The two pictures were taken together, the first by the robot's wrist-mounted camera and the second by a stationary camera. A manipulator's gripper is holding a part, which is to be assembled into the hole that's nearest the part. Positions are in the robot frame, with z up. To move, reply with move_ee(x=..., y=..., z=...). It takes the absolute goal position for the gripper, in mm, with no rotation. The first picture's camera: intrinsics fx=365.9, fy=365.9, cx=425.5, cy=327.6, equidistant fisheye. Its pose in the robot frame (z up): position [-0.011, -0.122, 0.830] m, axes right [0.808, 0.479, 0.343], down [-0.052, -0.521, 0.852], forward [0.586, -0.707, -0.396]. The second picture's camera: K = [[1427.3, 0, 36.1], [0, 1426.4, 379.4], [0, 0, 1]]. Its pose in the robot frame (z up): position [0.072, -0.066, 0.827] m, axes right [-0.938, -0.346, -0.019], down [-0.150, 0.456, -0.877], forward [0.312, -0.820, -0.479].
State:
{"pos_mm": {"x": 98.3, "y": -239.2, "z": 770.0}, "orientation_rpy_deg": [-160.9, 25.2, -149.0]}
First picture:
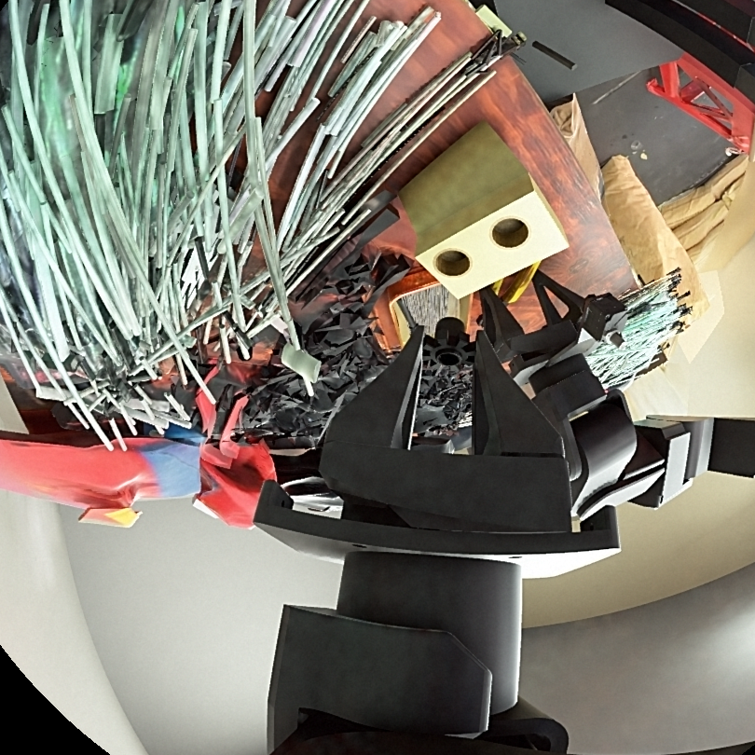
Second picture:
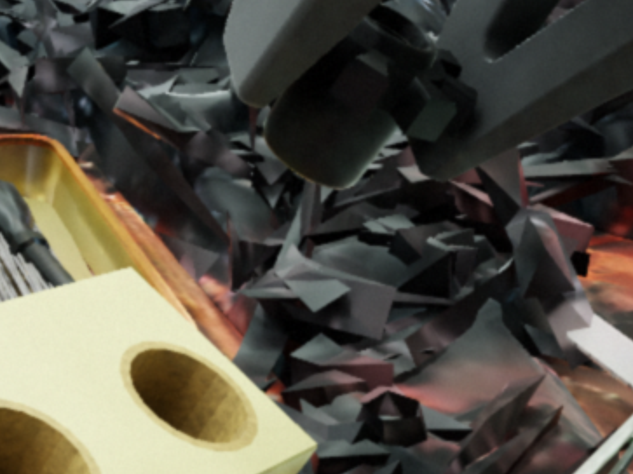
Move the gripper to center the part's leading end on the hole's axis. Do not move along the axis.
move_ee(x=94.6, y=-231.7, z=768.1)
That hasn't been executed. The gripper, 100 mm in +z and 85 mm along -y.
move_ee(x=98.3, y=-324.2, z=870.0)
